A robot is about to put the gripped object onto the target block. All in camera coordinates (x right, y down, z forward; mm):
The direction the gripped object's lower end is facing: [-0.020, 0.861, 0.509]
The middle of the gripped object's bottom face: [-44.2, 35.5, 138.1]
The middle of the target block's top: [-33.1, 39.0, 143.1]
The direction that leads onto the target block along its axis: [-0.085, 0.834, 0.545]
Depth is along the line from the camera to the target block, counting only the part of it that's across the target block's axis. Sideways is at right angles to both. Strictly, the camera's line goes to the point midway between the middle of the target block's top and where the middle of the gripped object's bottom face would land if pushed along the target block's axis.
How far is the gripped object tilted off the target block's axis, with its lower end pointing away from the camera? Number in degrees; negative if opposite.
-4

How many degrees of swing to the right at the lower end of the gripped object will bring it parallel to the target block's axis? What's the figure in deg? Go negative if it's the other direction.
-3

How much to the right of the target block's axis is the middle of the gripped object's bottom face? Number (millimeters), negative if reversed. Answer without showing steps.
-11.7
